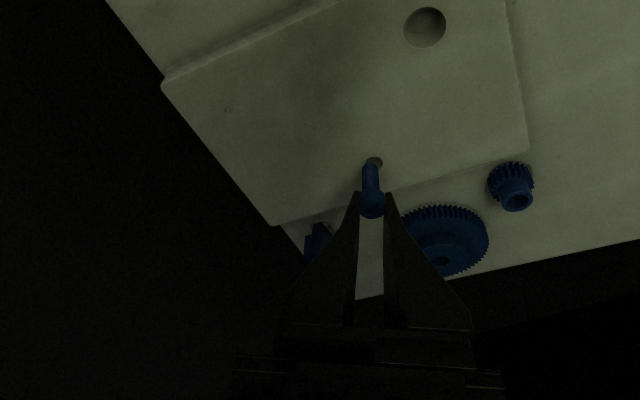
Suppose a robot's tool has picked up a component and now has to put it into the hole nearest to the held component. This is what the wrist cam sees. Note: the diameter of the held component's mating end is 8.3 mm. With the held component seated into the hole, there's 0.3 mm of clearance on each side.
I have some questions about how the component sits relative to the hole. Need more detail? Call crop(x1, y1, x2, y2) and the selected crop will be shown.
crop(310, 120, 410, 220)
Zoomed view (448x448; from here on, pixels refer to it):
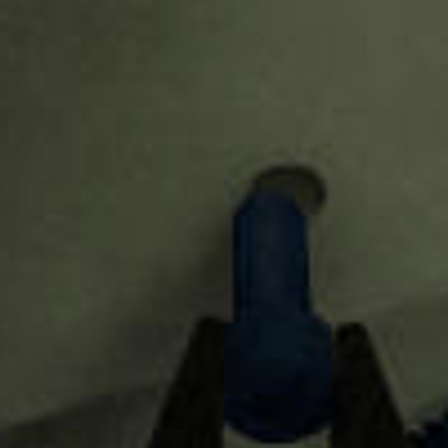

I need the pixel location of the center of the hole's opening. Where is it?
(286, 195)

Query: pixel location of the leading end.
(268, 220)

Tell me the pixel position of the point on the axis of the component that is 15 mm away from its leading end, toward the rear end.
(273, 313)

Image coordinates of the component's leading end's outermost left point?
(231, 222)

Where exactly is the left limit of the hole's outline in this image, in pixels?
(247, 198)

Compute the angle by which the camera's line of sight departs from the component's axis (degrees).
41°

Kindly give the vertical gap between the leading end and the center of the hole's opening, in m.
0.0101 m

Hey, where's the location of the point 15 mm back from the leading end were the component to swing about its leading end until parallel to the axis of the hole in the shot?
(273, 312)

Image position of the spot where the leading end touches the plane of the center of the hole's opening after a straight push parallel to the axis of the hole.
(265, 163)

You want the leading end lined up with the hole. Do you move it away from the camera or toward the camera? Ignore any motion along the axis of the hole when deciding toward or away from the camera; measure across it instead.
away

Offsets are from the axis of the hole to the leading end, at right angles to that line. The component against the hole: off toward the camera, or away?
toward the camera

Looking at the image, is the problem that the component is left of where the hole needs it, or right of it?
It's left of it.
